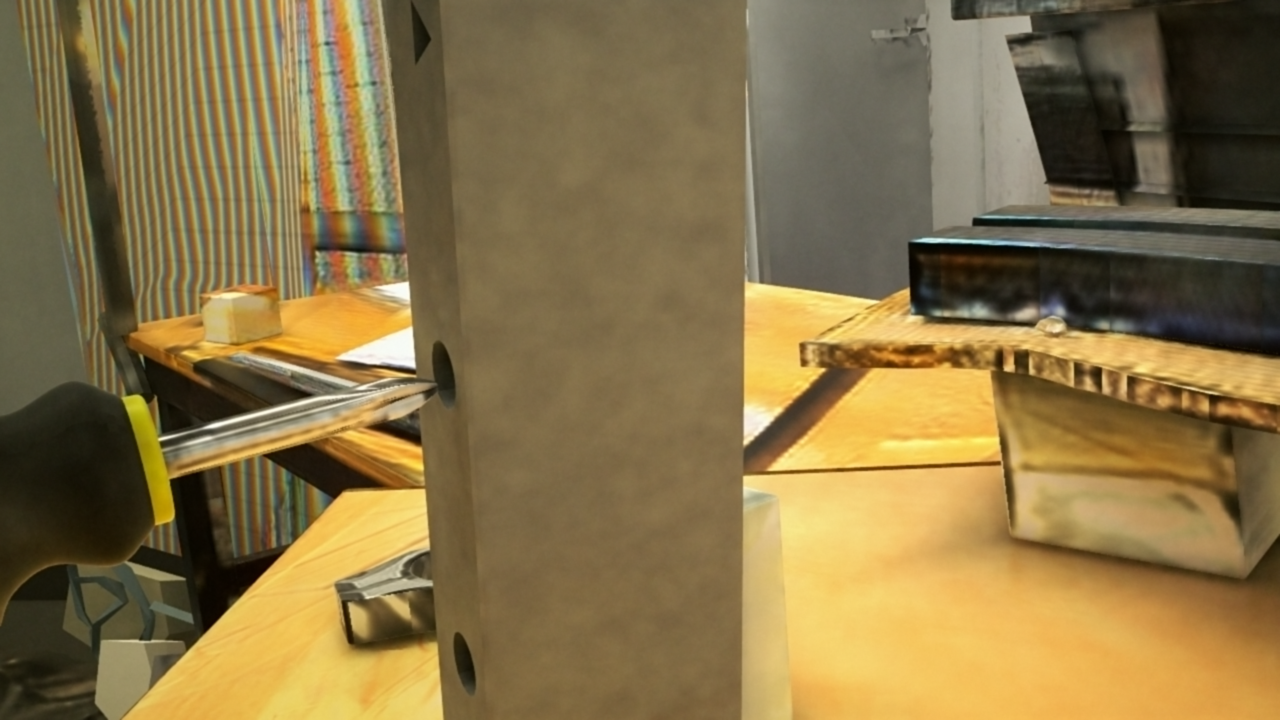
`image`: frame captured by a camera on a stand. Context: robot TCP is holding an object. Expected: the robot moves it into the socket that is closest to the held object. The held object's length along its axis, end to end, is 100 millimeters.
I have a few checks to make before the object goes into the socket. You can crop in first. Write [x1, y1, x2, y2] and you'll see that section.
[220, 160, 590, 530]
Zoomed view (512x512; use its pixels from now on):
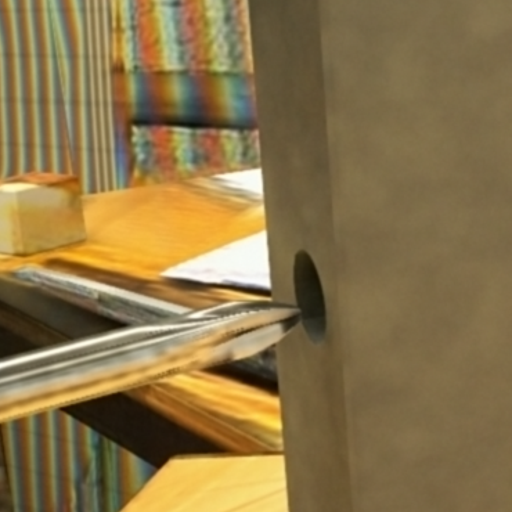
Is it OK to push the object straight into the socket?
Not yet. Swing the object's tail end 3.9° up in the image, pivoting on its leading end. Move the object 4.4 mm farther from the camera. Then push it straight in.
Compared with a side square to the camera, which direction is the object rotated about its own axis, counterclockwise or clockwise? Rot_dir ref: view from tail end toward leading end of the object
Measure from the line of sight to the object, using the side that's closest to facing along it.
Clockwise
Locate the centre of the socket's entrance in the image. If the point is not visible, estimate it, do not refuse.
(309, 298)
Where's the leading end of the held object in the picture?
(299, 313)
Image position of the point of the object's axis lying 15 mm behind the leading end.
(151, 351)
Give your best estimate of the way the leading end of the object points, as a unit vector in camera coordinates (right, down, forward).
[0.89, -0.24, 0.39]
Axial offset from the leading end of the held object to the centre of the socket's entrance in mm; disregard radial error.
2.6 mm
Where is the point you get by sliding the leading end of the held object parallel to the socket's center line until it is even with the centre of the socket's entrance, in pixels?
(324, 308)
